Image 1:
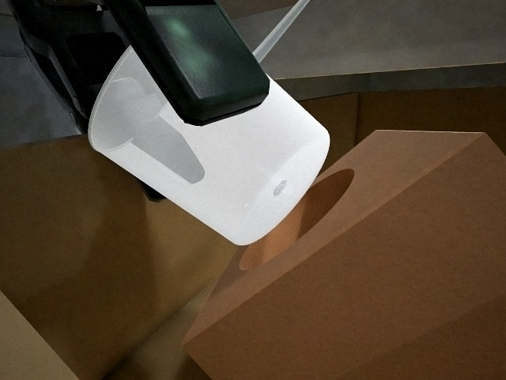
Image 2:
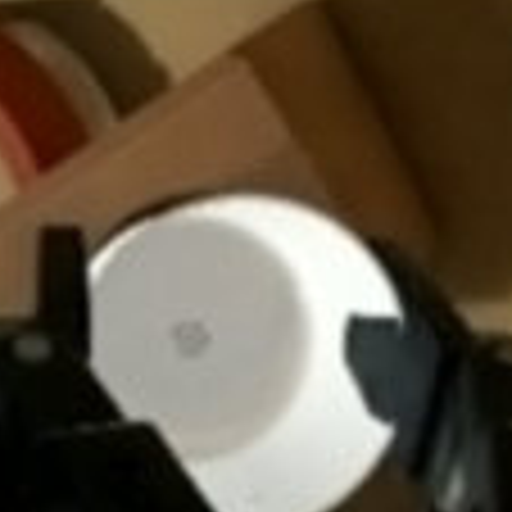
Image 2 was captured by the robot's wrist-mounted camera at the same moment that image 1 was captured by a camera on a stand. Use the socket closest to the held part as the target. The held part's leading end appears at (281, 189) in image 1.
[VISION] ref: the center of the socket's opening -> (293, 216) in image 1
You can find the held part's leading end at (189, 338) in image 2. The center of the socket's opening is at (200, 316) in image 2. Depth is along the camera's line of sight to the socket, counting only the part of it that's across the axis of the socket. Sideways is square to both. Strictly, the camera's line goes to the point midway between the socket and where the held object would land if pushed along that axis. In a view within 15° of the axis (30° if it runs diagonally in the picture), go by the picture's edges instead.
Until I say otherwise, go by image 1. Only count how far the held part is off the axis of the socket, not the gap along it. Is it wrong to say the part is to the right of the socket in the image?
No
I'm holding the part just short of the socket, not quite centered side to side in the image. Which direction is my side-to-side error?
Rightward.
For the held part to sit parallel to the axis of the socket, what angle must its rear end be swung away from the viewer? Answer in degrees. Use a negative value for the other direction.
9
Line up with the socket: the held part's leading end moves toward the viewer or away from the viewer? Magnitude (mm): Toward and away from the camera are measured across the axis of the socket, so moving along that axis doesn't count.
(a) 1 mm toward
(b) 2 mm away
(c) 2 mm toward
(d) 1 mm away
b
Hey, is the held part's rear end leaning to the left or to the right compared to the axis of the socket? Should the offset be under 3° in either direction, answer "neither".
Left
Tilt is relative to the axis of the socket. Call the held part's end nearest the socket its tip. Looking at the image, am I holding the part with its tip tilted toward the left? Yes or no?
No
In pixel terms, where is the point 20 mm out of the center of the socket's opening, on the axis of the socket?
(252, 170)
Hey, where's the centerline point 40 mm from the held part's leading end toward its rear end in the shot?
(177, 106)
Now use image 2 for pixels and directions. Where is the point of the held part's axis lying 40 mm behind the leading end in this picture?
(232, 363)
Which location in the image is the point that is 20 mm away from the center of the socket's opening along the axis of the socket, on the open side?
(220, 352)
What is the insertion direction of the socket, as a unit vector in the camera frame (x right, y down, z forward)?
[-0.02, -0.13, 0.99]
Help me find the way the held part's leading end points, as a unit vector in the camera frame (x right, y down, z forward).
[-0.01, 0.11, 0.99]
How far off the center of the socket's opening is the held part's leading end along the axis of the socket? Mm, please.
9 mm
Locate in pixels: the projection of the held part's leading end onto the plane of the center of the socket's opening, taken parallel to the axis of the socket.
(181, 322)
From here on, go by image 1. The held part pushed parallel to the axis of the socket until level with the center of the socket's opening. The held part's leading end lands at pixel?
(301, 211)
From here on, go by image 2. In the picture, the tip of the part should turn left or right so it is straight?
right
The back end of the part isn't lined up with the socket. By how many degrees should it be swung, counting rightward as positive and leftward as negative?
-6°
